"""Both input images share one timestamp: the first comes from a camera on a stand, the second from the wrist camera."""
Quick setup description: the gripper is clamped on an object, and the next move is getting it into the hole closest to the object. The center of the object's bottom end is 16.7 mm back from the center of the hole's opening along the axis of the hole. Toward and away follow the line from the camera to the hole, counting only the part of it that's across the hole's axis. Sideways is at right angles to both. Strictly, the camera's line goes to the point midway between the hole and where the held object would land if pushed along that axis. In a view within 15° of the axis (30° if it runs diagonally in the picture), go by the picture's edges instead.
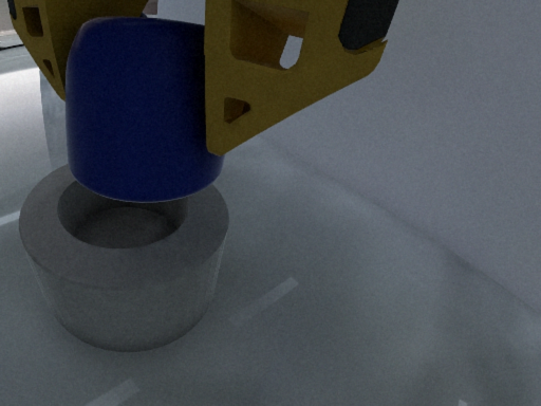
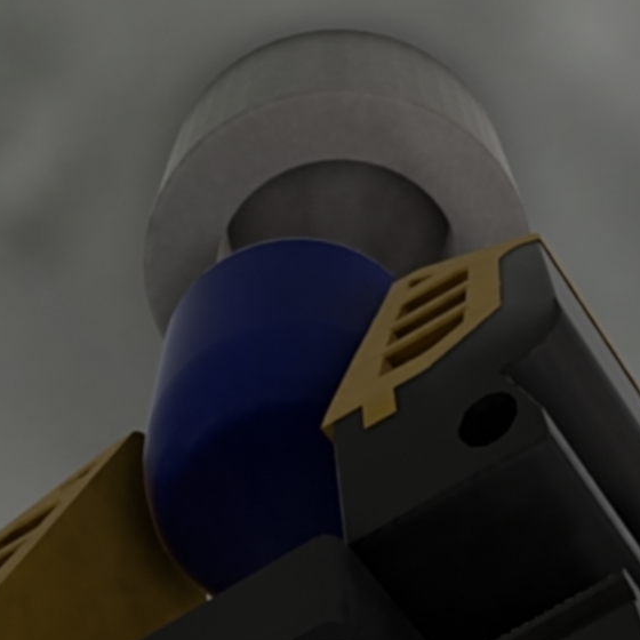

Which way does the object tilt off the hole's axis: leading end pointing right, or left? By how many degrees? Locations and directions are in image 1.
Right, 1°

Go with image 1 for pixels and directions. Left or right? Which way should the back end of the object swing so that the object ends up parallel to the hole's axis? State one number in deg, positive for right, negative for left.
1

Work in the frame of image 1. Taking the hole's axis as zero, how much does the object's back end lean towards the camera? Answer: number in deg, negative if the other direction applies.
-1

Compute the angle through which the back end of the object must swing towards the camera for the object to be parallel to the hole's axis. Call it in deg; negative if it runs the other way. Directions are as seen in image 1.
1

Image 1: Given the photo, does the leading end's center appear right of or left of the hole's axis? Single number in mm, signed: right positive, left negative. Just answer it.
7

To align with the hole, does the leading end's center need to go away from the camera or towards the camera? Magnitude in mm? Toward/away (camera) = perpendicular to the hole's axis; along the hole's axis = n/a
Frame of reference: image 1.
Away, 6 mm

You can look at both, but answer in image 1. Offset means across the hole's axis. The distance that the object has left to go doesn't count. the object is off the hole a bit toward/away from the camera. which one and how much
toward, 6 mm
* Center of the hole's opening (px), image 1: (122, 200)
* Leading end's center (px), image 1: (145, 162)
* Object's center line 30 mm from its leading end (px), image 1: (156, 53)
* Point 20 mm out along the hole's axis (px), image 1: (123, 142)
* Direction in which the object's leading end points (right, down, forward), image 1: [-0.24, 0.83, 0.50]
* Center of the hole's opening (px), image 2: (338, 271)
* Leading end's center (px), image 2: (296, 349)
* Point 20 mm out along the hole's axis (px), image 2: (339, 334)
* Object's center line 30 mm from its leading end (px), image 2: (295, 472)
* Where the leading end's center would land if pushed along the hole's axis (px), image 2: (298, 296)
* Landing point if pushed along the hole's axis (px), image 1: (144, 210)

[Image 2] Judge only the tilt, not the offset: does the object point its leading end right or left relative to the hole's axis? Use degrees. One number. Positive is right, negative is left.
-2
